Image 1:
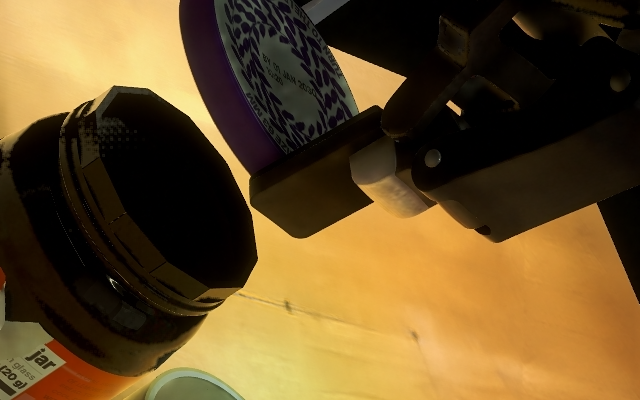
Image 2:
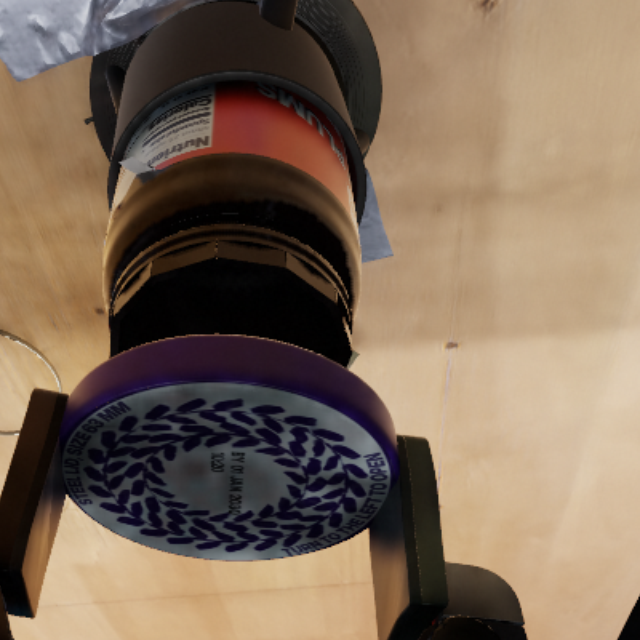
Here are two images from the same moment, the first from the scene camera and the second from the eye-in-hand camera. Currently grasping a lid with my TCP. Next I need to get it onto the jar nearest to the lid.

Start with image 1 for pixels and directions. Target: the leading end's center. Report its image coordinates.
(259, 96)
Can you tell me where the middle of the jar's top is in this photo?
(178, 185)
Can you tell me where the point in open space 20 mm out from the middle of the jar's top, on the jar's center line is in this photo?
(237, 144)
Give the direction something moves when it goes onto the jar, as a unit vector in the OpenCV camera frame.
[-0.76, 0.50, 0.43]
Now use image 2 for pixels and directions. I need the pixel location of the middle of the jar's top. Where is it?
(229, 358)
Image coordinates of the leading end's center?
(228, 444)
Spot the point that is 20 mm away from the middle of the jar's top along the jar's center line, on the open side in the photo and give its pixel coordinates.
(227, 418)
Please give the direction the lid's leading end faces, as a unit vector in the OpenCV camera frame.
[0.06, -0.79, 0.60]
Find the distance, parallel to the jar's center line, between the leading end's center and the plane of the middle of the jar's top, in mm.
35.8 mm
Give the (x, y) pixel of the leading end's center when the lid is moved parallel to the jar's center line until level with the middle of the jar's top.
(231, 327)
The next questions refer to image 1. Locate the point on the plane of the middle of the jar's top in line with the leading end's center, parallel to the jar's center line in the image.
(151, 171)
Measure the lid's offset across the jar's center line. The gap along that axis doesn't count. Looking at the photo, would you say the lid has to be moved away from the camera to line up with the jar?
Yes
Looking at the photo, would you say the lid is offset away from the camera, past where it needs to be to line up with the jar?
No
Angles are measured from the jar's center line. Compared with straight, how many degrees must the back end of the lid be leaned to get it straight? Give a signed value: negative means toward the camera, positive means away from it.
-3°
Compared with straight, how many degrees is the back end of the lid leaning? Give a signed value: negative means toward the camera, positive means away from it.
+3°
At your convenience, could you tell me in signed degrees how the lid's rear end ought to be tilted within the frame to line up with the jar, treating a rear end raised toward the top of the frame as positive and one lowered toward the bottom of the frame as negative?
+5°
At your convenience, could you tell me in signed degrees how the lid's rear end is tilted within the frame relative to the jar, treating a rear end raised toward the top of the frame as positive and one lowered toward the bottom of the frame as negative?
-5°
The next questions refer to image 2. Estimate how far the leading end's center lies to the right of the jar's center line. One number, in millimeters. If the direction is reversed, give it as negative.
0.3
